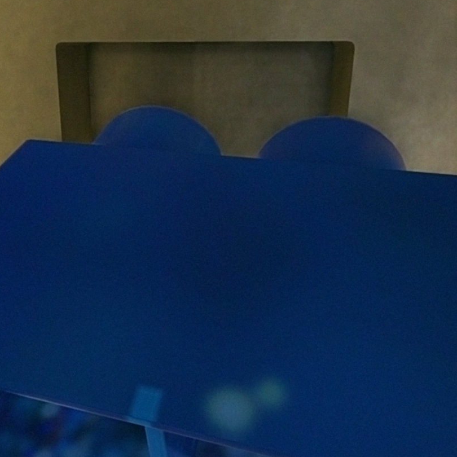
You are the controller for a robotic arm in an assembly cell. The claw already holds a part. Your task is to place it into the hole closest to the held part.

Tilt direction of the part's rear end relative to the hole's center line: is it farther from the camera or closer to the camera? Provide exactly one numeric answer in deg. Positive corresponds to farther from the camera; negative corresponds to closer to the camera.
+19
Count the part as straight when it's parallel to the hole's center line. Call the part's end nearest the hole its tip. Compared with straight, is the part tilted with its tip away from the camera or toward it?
It's tilted with its tip toward the camera.
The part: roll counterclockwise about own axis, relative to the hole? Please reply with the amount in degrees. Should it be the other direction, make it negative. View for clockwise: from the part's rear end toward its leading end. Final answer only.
0
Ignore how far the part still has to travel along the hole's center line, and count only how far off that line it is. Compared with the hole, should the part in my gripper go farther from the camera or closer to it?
It should go closer to the camera.
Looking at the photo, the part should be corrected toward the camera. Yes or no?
Yes
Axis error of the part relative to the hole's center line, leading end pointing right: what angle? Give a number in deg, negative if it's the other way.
+4
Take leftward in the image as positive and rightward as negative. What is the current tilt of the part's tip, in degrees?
-4°
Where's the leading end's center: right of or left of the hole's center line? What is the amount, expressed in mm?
11.4 mm right
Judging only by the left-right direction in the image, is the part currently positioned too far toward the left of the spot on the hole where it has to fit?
No
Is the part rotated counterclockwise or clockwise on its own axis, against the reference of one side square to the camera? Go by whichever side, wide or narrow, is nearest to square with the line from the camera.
counterclockwise
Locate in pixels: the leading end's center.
[238, 226]
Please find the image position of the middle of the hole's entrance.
[195, 185]
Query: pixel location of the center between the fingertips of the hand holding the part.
[190, 401]
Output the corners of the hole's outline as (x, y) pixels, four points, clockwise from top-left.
[54, 42], [355, 40], [325, 318], [72, 296]
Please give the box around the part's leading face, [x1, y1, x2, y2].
[96, 99, 415, 333]
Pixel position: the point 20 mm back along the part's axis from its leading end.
[223, 298]
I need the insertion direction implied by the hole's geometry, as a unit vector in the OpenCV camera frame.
[0.16, -0.28, 0.95]
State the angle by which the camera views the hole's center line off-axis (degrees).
19
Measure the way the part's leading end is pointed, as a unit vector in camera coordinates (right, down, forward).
[0.26, -0.56, 0.79]
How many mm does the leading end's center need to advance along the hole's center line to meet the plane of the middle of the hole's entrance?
11.6 mm
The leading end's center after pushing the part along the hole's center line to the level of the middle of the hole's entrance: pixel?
[239, 208]
